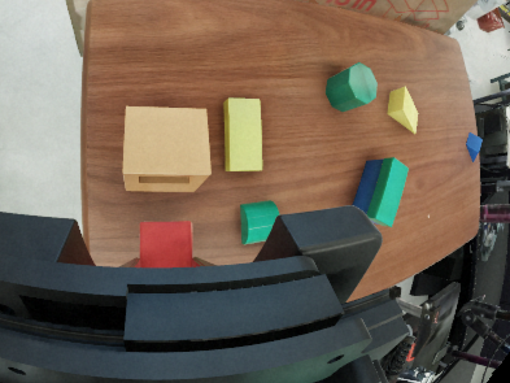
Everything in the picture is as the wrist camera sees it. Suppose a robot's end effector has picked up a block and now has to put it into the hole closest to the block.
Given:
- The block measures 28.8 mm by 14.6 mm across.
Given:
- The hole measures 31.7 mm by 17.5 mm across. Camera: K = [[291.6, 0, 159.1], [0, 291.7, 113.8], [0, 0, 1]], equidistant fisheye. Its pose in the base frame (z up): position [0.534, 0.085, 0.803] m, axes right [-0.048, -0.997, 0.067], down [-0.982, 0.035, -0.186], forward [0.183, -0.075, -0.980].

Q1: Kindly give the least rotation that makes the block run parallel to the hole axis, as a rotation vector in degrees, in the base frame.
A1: [0, 2, 0]

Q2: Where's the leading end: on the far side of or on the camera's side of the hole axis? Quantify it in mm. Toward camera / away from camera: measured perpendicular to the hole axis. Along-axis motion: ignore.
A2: Hard to tell from this view: somewhere between 11 mm to the camera's side and 3 mm to the far side. A closer look or another angle would help.

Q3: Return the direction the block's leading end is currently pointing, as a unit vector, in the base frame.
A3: [0.97, -0.06, -0.24]

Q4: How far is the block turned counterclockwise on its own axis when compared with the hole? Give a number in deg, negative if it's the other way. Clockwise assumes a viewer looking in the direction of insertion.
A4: +13.1

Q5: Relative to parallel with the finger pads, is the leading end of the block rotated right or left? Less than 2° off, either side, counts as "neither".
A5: neither

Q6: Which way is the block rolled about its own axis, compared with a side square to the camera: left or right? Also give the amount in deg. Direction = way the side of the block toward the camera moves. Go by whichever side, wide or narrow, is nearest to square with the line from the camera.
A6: left, 7.4°

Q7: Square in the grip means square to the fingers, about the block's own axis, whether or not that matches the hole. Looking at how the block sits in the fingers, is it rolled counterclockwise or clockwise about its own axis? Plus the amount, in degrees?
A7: counterclockwise, 8.8°

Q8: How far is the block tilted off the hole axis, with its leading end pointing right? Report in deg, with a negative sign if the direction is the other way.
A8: -0.3

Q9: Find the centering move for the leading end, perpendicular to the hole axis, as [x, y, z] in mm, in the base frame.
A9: [0.1, 0.4, 0.2]

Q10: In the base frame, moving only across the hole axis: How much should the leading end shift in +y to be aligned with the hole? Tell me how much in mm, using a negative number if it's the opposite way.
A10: 0
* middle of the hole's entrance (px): (165, 180)
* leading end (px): (166, 222)
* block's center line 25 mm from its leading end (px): (167, 265)
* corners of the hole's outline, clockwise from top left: (138, 176), (194, 176), (189, 183), (138, 182)
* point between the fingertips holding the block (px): (164, 263)
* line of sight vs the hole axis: 76.4°
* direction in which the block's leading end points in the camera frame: [-0.01, -0.91, 0.42]

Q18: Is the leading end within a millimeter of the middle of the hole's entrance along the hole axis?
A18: no
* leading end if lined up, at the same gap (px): (165, 222)
